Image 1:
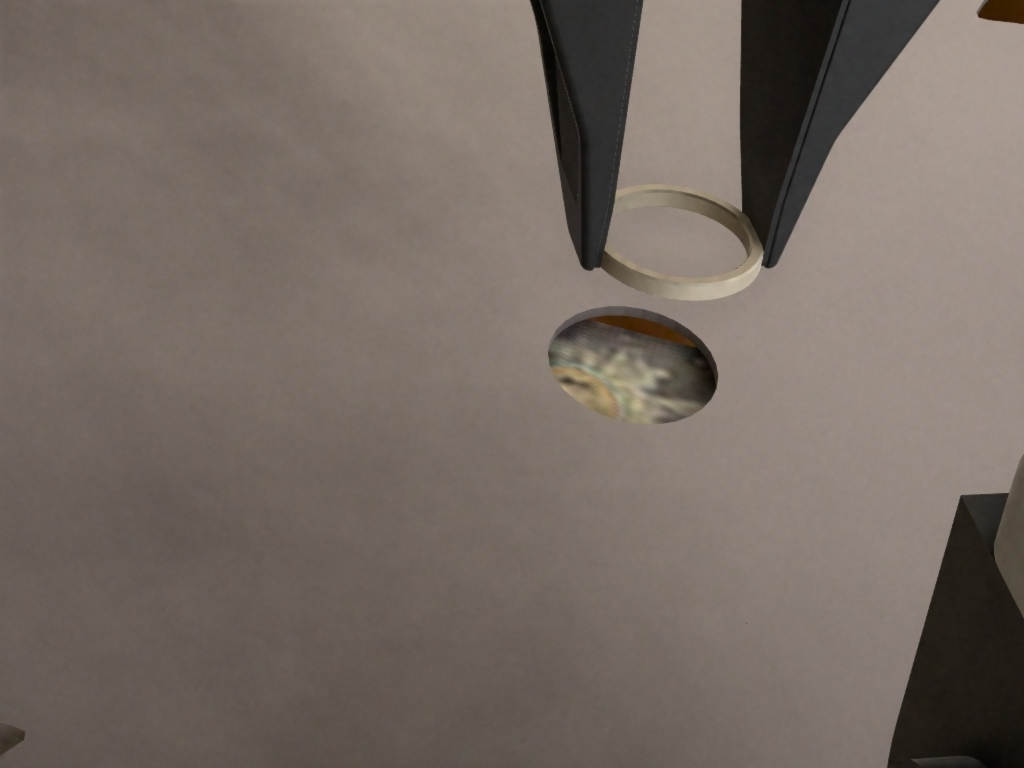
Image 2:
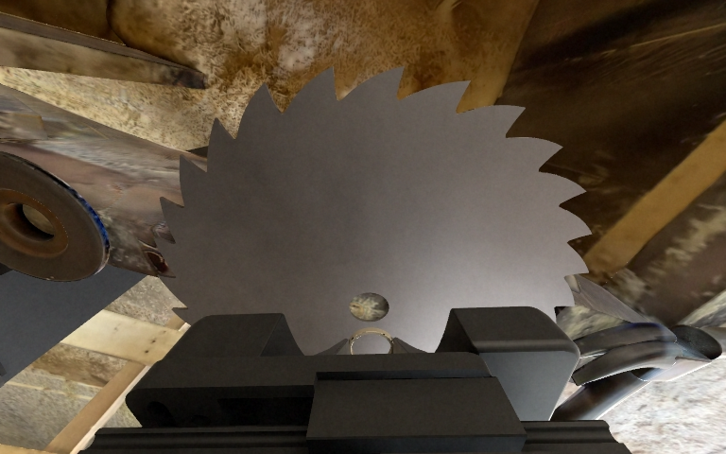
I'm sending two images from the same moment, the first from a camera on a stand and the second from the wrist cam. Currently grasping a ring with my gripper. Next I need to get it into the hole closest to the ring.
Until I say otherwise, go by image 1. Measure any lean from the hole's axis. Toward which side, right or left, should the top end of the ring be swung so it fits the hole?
right
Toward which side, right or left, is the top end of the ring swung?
left
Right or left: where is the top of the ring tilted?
left
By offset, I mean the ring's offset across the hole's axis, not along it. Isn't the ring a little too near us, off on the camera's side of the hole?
Yes
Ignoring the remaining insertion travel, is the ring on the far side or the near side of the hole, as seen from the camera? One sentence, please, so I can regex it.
It is on the near side.
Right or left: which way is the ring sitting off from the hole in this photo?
right
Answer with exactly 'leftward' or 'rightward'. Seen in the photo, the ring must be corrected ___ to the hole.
leftward
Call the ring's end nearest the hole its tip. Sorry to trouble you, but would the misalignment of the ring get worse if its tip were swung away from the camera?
No
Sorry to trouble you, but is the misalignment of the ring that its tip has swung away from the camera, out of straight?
No
